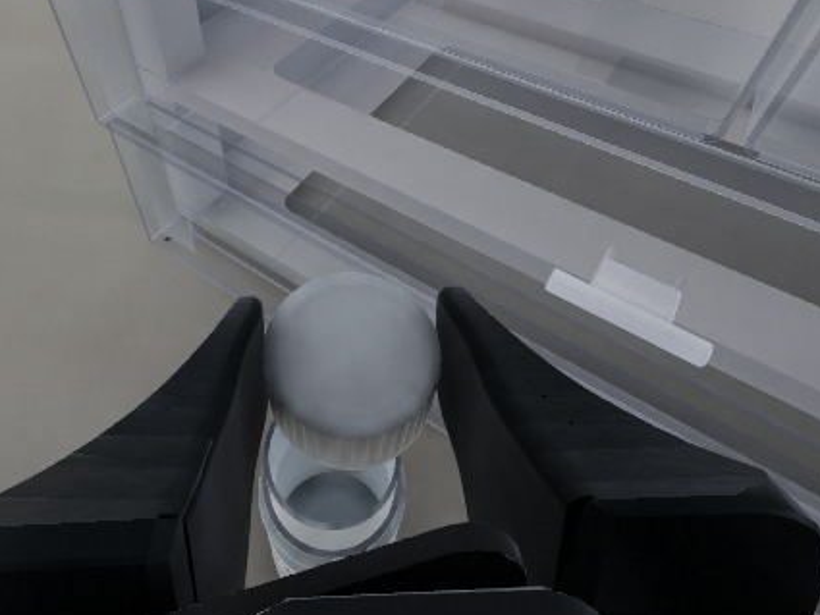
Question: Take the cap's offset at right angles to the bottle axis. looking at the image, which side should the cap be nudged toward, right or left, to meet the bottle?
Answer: left
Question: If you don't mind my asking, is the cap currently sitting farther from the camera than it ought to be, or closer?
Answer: farther
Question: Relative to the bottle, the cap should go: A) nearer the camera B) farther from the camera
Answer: A
